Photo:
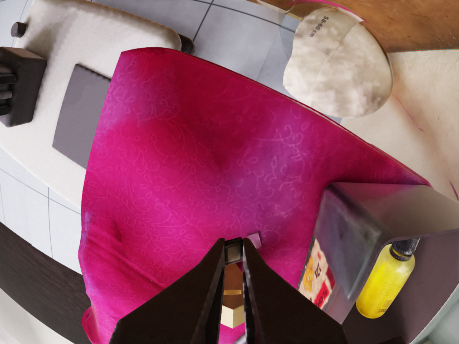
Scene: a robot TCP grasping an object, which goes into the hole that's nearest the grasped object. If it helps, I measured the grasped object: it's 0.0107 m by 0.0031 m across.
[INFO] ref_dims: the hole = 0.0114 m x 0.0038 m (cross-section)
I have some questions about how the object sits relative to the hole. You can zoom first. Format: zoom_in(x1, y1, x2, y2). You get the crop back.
zoom_in(180, 210, 290, 320)
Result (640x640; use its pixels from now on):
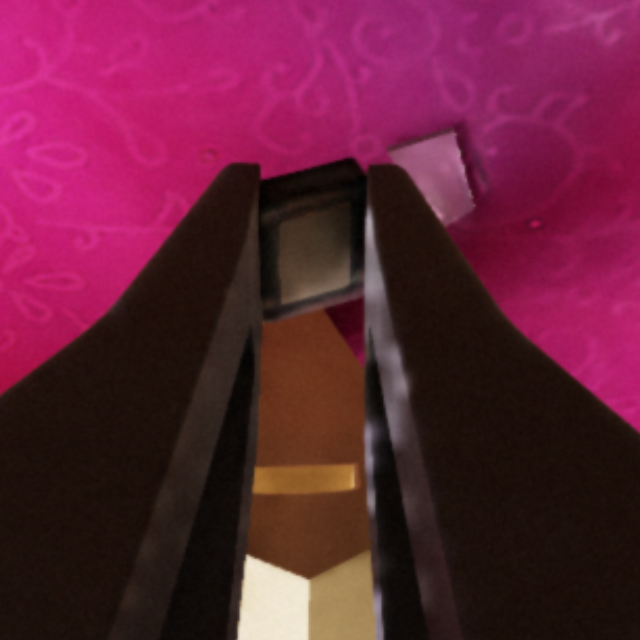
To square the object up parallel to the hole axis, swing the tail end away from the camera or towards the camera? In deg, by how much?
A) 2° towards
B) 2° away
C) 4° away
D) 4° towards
C
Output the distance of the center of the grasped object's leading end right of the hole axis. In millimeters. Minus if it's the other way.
0
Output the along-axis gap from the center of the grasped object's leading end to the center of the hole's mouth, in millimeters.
29
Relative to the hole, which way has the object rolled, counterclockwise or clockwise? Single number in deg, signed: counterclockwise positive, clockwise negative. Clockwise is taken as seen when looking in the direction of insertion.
+18
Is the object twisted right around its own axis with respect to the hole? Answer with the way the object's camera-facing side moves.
Yes
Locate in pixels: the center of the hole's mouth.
(301, 479)
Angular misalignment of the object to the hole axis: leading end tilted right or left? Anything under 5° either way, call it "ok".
ok
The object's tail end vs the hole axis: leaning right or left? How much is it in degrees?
1° left
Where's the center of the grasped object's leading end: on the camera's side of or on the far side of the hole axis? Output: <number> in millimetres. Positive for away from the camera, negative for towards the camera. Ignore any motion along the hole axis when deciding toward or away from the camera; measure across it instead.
-2
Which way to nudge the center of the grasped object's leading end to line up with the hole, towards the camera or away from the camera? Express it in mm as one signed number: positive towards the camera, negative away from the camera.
-2
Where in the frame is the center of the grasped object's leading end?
(309, 303)
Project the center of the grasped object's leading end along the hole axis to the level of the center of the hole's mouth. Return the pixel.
(305, 491)
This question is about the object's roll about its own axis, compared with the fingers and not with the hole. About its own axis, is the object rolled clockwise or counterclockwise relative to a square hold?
Counterclockwise
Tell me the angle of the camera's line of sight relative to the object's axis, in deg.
44
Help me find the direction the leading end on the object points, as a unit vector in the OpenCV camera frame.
[0.01, 0.92, 0.39]
